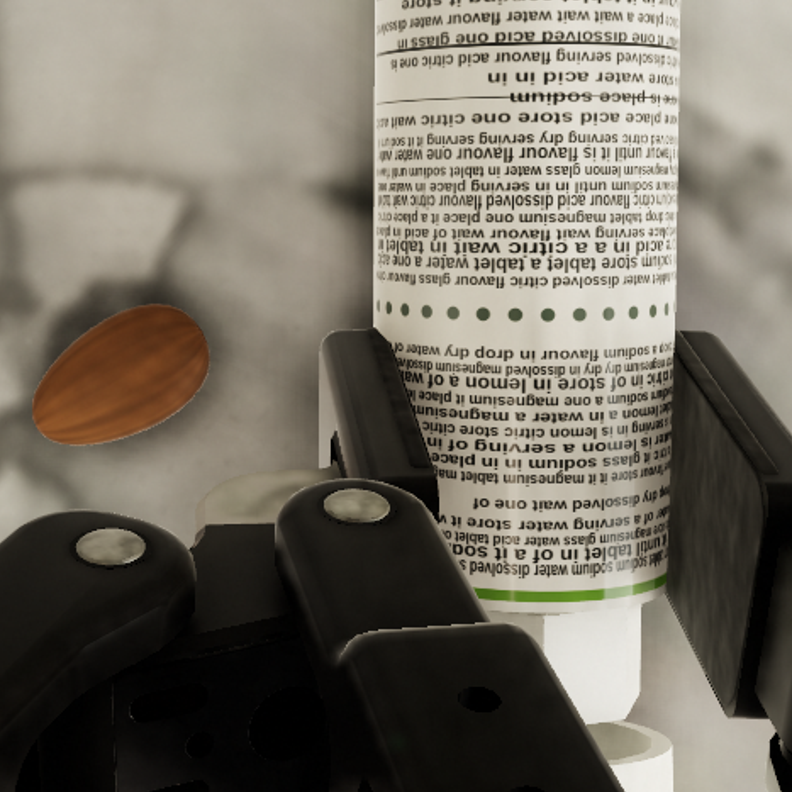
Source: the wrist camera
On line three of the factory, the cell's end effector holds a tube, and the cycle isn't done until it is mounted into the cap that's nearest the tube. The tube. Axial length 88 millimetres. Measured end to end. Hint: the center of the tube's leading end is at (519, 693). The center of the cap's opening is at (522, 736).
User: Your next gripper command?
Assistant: Swing the tube's rear end 7 deg to the far side, pivoting on its leading end. Then push it straight in.
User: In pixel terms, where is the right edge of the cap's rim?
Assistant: (653, 741)
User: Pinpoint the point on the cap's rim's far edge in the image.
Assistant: (522, 712)
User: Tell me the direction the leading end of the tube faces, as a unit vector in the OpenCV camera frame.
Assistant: [0.00, 1.00, 0.07]
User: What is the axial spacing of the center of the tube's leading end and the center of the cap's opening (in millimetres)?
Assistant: 4 mm
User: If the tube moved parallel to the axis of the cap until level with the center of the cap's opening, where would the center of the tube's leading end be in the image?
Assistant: (519, 736)
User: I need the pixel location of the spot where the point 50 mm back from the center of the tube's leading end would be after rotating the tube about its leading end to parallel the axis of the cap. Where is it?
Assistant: (515, 192)
